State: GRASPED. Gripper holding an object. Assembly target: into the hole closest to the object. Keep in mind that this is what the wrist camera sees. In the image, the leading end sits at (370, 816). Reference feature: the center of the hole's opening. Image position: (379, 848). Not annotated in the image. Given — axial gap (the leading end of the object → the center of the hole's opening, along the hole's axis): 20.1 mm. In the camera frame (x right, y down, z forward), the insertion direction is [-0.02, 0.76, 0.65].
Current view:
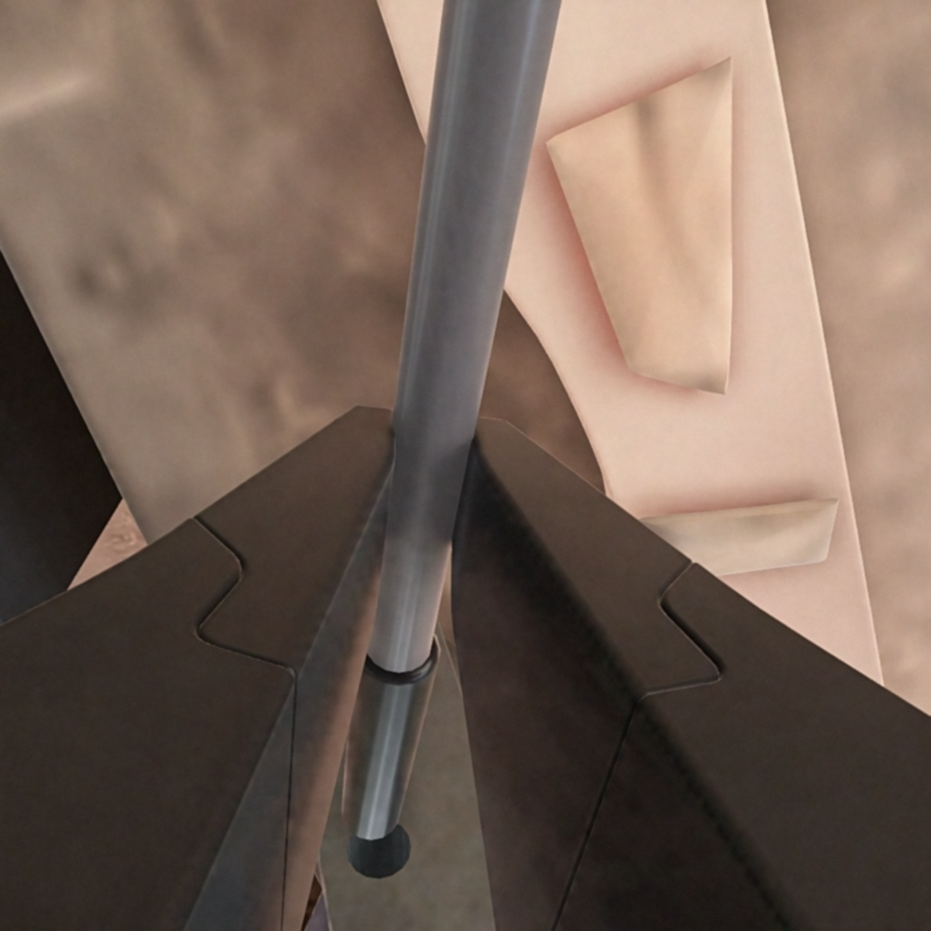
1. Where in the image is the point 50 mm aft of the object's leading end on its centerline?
(403, 610)
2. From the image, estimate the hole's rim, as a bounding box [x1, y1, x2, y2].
[346, 818, 411, 878]
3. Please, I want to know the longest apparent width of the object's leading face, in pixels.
58 px
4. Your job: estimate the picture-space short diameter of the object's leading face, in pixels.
55 px
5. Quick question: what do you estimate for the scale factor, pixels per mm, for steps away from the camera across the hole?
5.8
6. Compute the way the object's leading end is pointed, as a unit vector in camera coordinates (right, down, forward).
[-0.14, 0.69, 0.71]
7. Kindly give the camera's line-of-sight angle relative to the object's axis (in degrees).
25.6°
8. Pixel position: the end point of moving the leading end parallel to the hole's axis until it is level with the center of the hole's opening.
(375, 884)
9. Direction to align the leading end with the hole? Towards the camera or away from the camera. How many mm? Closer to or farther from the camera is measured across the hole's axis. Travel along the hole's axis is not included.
Away, 6 mm
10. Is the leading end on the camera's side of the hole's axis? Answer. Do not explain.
Yes
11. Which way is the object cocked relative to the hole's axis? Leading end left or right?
Left
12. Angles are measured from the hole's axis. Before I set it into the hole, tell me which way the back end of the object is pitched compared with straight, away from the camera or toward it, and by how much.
Toward the camera by 5.8°
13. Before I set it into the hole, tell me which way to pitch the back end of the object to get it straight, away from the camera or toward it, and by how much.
Away from the camera by 5.8°
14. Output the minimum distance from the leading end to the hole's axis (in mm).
6 mm
